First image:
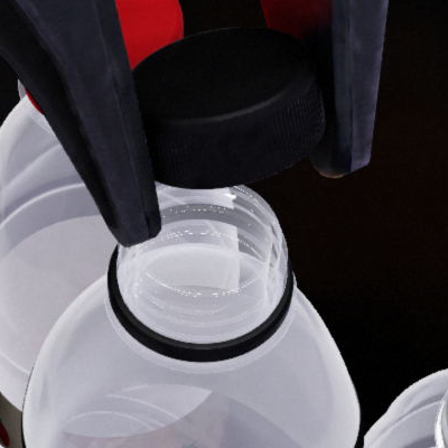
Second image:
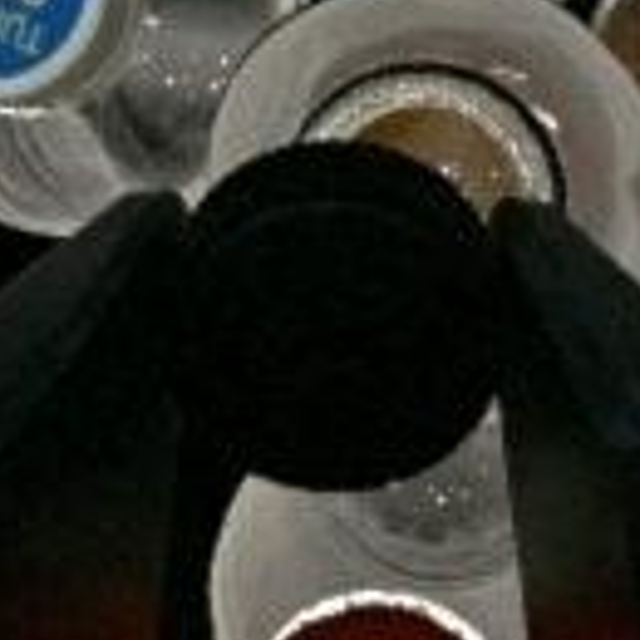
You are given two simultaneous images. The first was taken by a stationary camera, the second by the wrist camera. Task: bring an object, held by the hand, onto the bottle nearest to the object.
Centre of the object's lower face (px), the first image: (228, 136)
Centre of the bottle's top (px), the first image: (204, 234)
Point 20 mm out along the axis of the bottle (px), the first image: (210, 151)
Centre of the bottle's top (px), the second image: (414, 211)
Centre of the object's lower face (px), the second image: (335, 292)
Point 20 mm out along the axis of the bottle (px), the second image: (400, 220)
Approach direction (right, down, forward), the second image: [0.06, 0.04, 1.00]
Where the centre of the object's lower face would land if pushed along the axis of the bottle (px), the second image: (350, 279)
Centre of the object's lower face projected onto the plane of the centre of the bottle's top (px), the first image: (223, 192)
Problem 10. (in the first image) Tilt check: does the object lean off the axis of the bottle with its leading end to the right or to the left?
Right
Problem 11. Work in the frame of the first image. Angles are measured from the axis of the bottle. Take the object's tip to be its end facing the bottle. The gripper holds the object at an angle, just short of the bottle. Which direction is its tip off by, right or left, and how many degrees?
Right, 14 degrees
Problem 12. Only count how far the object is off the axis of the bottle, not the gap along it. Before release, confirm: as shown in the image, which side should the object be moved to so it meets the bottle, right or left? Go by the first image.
Left
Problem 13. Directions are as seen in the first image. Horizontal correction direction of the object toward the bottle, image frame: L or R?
L
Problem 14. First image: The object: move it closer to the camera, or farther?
Closer
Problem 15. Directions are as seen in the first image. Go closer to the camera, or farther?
Closer.
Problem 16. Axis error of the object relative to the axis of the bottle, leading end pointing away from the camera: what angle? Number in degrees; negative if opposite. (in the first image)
-18
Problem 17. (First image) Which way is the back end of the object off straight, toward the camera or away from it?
Away from the camera, by 18°.
